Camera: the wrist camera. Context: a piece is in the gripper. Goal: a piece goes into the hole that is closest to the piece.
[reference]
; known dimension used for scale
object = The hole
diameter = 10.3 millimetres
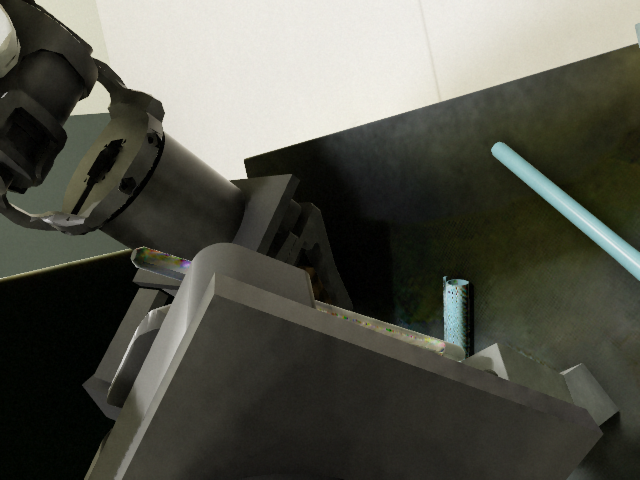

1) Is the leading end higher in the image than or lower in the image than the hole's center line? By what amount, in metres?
Higher, 0.0054 m

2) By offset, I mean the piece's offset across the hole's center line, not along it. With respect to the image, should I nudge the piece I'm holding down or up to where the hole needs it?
down

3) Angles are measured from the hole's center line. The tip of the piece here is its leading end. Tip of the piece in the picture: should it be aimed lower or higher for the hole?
lower

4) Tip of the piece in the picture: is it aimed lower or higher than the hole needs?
higher

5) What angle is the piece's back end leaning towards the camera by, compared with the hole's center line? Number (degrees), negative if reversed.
-4

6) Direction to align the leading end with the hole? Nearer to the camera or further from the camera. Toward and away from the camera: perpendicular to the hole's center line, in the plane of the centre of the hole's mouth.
Nearer

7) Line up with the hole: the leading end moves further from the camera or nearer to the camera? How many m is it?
Nearer, 0.0023 m
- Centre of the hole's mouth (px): (487, 382)
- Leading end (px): (460, 355)
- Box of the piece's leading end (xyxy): [454, 347, 466, 362]
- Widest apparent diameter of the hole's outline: 27 px
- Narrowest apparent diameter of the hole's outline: 22 px
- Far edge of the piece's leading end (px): (455, 352)
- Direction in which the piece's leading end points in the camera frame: [0.77, 0.29, 0.57]
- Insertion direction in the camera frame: [0.70, 0.36, 0.62]
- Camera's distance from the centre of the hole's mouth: 28.3 cm
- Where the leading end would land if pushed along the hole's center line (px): (488, 367)
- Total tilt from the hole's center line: 6 deg
